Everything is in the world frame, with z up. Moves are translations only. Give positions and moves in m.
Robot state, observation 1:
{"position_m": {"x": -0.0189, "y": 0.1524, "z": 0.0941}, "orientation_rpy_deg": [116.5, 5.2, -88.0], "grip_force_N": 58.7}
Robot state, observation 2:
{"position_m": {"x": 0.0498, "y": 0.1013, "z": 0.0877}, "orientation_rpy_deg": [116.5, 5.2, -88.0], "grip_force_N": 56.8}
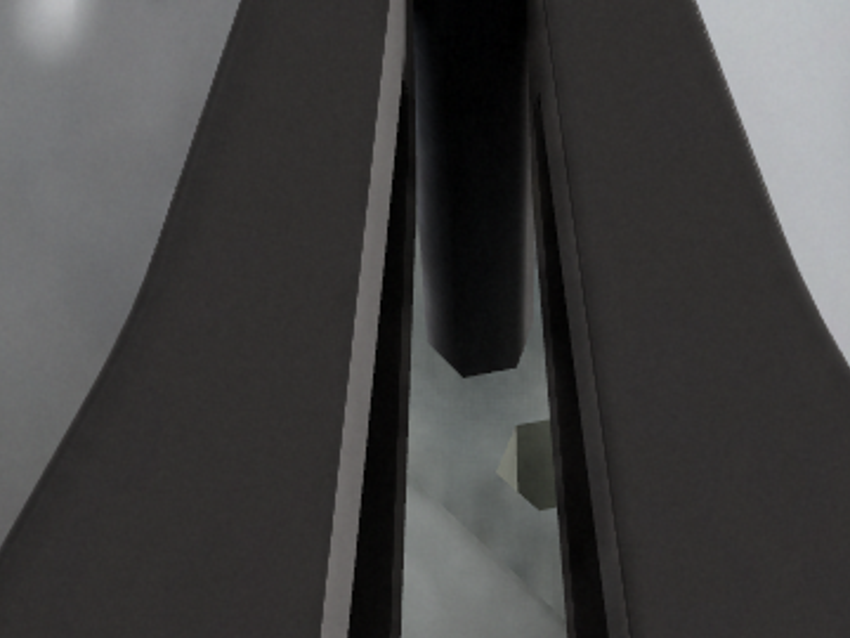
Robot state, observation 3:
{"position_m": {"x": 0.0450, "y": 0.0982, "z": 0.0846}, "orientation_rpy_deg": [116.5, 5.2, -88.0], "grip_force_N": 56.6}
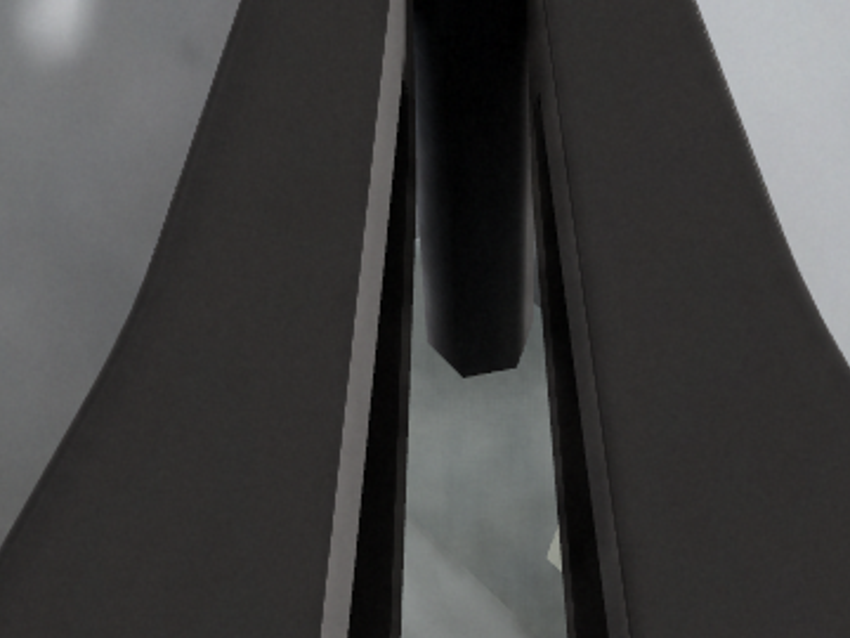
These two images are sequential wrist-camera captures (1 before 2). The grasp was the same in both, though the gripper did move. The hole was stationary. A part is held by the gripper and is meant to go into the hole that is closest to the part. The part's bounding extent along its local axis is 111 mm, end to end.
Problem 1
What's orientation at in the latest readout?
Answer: [116.5, 5.2, -88.0]
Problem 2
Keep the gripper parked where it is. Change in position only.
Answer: {"x": 0.0000, "y": 0.0000, "z": 0.0000}
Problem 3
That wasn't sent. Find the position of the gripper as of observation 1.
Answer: {"x": -0.0189, "y": 0.1524, "z": 0.0941}
